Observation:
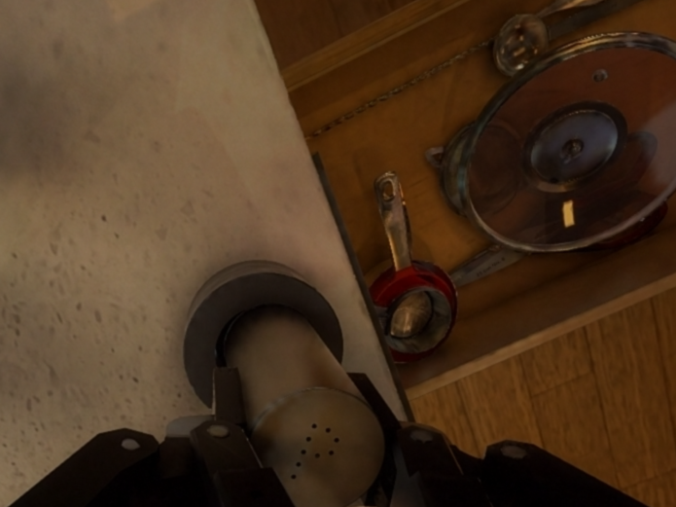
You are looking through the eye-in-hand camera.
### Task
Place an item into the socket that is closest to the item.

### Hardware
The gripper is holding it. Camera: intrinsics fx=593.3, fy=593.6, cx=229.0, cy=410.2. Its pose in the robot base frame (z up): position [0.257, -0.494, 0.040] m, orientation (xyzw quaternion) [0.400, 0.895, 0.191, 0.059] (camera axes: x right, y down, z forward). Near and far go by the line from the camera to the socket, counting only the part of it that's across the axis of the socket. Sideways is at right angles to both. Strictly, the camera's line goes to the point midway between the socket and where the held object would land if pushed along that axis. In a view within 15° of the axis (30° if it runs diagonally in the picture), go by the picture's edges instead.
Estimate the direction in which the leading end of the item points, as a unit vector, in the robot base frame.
[0.01, -0.01, -1.00]

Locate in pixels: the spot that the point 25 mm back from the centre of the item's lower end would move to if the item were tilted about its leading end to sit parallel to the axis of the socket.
[279, 372]

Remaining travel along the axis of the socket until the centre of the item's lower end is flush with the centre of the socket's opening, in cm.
0.24 cm

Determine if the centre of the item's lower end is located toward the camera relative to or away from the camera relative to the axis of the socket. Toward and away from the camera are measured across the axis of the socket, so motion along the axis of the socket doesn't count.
Toward

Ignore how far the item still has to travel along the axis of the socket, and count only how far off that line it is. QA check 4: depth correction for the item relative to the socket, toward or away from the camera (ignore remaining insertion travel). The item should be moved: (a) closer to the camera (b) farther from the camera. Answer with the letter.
b

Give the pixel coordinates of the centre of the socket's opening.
[263, 354]

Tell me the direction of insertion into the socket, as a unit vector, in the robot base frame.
[0.00, 0.00, -1.00]

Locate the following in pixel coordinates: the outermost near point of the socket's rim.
[247, 308]

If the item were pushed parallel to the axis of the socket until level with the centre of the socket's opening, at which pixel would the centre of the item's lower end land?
[269, 347]

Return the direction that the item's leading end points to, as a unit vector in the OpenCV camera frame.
[-0.06, -0.39, 0.92]

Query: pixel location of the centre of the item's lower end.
[270, 349]
